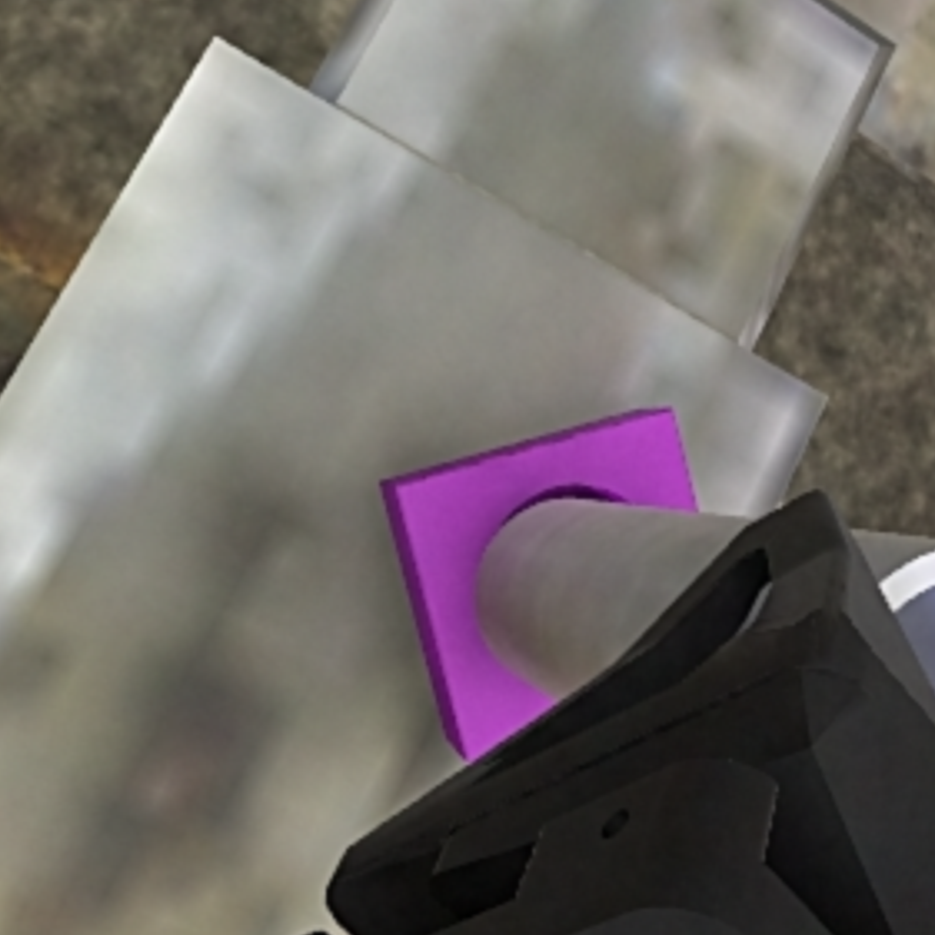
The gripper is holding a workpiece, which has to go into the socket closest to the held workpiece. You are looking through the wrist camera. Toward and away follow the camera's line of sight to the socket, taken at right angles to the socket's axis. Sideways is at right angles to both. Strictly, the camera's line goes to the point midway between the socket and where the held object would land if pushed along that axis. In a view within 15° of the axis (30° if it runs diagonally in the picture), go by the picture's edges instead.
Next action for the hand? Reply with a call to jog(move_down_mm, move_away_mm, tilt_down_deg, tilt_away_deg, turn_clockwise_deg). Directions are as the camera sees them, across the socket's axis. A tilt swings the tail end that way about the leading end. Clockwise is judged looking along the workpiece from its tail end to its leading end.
jog(-3.9, 1.9, 1, 0, 0)

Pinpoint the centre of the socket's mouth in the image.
(575, 579)

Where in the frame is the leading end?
(566, 593)

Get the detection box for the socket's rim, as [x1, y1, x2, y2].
[483, 484, 664, 675]

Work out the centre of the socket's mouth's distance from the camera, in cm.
31.9 cm

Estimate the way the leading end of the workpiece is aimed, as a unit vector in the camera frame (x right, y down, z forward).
[-0.33, 0.06, 0.94]

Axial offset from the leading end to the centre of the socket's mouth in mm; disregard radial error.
Unclear at this size: roughly 0 to 12 mm. A closer look would help.

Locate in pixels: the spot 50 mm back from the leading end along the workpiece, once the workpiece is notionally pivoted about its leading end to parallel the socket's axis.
(637, 622)

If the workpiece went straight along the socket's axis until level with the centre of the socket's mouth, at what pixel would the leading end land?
(562, 591)
